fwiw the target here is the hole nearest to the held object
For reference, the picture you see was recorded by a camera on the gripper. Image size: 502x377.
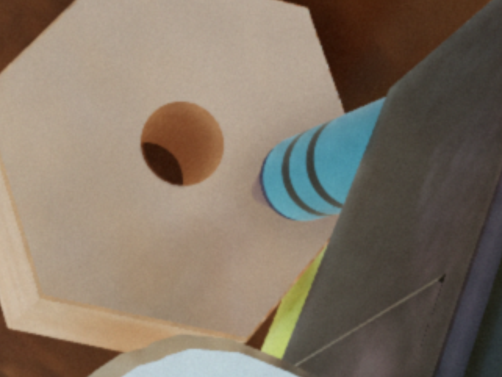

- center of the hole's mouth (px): (182, 143)
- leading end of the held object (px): (263, 191)
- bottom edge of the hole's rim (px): (181, 185)
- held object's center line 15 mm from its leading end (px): (312, 175)
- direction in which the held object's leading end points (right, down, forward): [-0.32, 0.20, 0.93]
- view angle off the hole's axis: 17°
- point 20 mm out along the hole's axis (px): (228, 97)
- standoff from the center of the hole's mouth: 9 mm
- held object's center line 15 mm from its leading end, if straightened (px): (307, 161)
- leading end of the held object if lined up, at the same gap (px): (201, 124)
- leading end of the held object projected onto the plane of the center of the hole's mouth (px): (240, 206)
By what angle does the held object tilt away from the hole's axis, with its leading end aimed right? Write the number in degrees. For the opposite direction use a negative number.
-2
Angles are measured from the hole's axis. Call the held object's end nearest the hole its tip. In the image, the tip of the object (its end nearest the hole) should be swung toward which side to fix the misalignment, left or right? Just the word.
right
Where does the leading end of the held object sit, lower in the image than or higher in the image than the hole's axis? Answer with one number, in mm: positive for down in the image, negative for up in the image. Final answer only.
+6
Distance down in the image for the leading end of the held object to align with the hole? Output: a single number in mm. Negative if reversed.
-6
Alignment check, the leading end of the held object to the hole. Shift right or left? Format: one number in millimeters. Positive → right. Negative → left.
-6
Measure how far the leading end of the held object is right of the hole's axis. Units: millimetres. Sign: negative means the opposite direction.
+6
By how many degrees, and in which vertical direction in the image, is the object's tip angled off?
5° up
